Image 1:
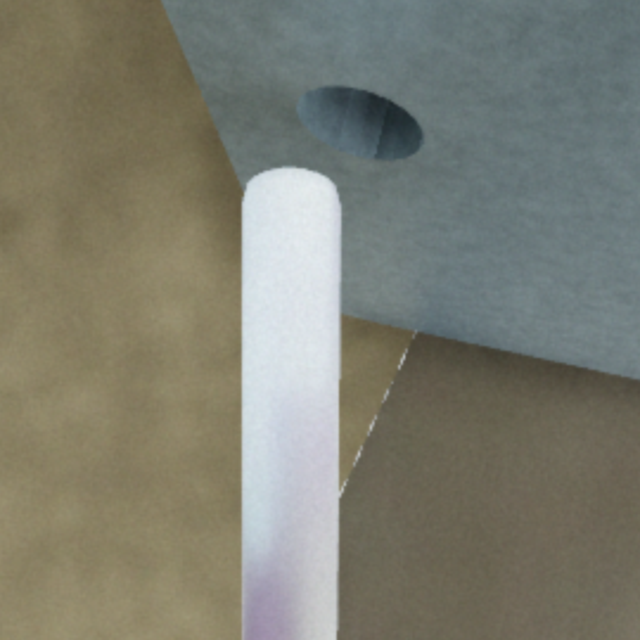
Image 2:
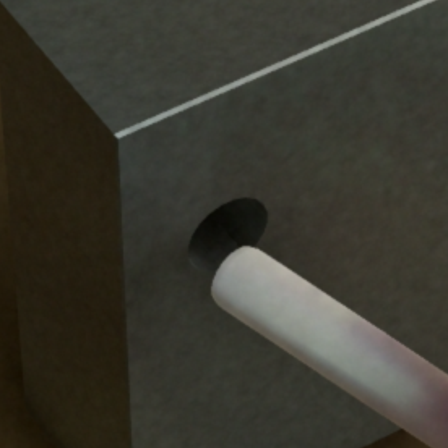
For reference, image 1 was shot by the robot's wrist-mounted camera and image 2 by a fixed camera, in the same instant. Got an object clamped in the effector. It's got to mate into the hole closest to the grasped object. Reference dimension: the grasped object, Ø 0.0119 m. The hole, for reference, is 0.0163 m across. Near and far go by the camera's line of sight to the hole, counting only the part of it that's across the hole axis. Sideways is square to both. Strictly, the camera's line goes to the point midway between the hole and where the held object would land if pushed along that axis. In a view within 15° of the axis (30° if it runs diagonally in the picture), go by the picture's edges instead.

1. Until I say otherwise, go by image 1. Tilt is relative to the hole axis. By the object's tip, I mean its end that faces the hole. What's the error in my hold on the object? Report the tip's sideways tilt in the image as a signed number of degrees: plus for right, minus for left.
-13°

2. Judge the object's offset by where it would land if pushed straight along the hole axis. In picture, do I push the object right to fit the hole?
Yes

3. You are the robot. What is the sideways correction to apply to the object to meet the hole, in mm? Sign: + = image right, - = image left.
+6.4 mm

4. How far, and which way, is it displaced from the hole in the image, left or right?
6.4 mm left

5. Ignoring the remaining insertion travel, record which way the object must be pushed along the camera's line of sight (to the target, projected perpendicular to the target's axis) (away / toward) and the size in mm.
Away, 1.7 mm

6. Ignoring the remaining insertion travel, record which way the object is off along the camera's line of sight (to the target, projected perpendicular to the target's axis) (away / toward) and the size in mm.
Toward, 1.7 mm

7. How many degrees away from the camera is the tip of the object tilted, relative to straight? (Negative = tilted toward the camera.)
5°

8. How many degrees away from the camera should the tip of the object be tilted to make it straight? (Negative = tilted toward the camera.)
-5°

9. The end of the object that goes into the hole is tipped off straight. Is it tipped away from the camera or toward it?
away
